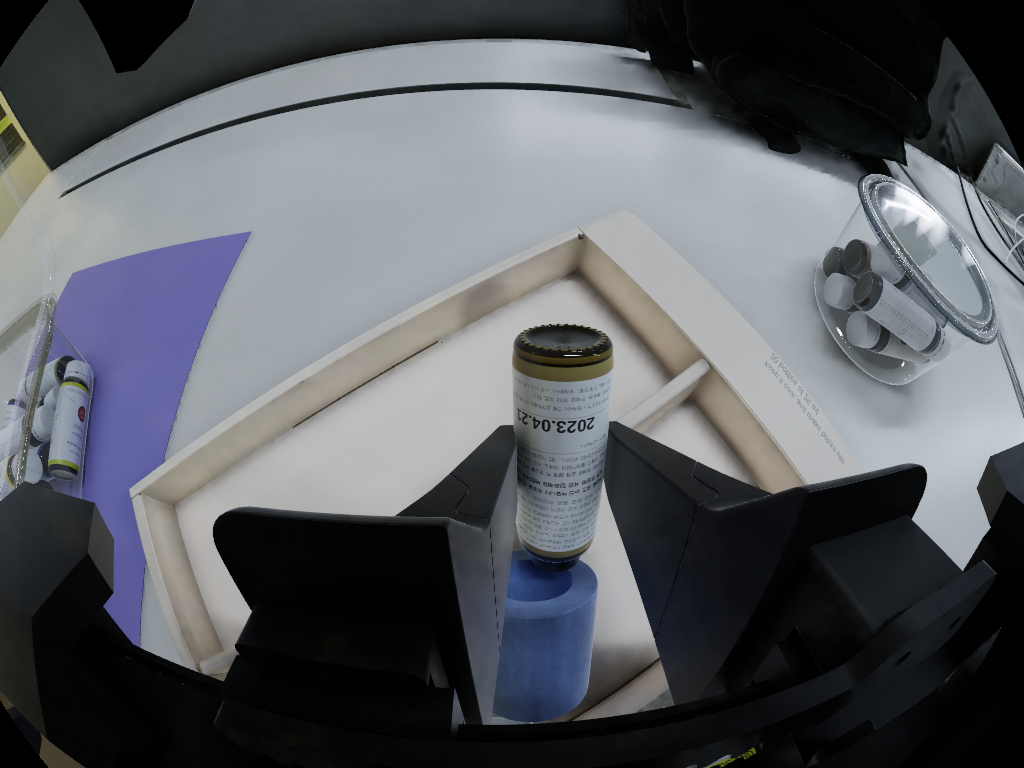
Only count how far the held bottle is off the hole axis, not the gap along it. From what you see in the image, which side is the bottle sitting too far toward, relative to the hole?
The right
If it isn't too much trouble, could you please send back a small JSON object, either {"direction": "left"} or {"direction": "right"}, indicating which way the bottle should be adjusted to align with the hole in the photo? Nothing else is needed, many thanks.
{"direction": "left"}
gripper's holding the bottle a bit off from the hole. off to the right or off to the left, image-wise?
to the right
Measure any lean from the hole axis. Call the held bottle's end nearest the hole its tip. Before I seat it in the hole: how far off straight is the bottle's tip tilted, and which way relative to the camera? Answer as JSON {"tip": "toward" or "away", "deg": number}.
{"tip": "away", "deg": 20.1}
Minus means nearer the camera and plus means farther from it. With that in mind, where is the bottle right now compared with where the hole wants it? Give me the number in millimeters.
+10.8 mm
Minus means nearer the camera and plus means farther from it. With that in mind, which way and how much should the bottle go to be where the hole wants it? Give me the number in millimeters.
-10.8 mm
